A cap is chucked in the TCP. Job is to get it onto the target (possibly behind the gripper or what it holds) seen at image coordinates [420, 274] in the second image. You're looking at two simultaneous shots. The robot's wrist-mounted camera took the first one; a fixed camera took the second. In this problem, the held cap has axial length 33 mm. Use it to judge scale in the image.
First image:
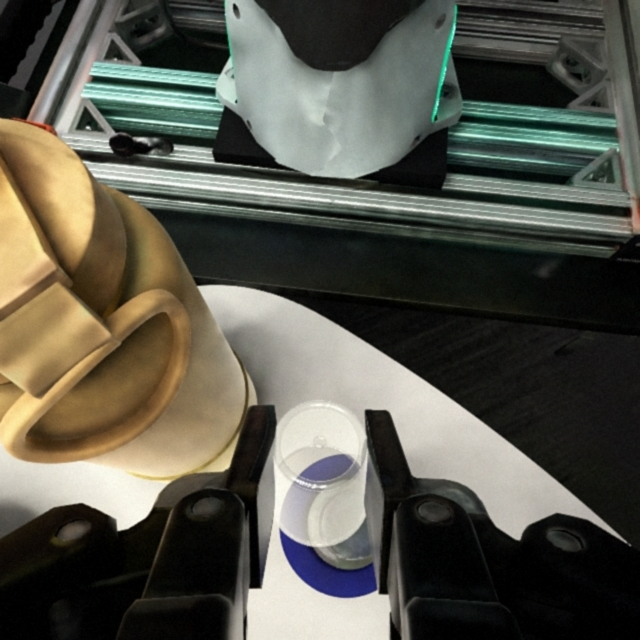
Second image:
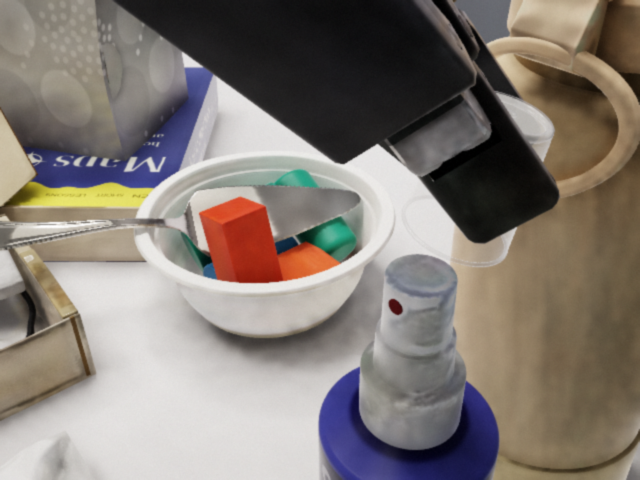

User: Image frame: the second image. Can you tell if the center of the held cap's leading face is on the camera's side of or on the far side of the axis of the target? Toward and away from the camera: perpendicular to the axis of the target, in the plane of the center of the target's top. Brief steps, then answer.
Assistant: Leading end at (454, 230), target at (420, 274)
Gap along the axis ≈ 6.2 mm
Pushed straight on, it lands at (451, 251)
Its miss has a component of 26.5 px away from the camera
Scale that way ≈ 2.44 px/mm
Offset = 26.5 / 2.44 = 10.9 mm
Final answer: Far side

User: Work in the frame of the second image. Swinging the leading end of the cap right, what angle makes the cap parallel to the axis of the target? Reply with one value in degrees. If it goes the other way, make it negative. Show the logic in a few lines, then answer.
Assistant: Leading end at (454, 230)
30 mm back along its center line: (504, 124)
If it were straight, that would be at (467, 118)
The difference has a component of 38.2 px right
At about 4.64 px/mm, that's 38.2 / 4.64 = 8.2 mm
Its rear end leans asin(8.2 / 30) = 16° that way, so its leading end points left
Final answer: +16

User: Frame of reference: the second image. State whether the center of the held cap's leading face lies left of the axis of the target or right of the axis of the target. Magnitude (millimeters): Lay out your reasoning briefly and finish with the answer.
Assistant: Leading end at (454, 230), target at (420, 274)
Gap along the axis ≈ 6.2 mm
Pushed straight on, it lands at (451, 251)
Its miss has a component of 28.3 px right
Scale that way ≈ 4.16 px/mm
Offset = 28.3 / 4.16 = 6.8 mm
Final answer: Right, 6.8 mm
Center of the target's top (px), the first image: (355, 525)
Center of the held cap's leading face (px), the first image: (319, 492)
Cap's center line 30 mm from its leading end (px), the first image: (319, 447)
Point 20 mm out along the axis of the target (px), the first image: (360, 526)
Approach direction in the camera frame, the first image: [0.00, 0.38, 0.93]
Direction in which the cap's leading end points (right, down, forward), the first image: [-0.01, 0.62, 0.79]
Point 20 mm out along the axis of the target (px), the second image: (427, 203)
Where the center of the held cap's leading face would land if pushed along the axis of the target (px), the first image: (319, 493)
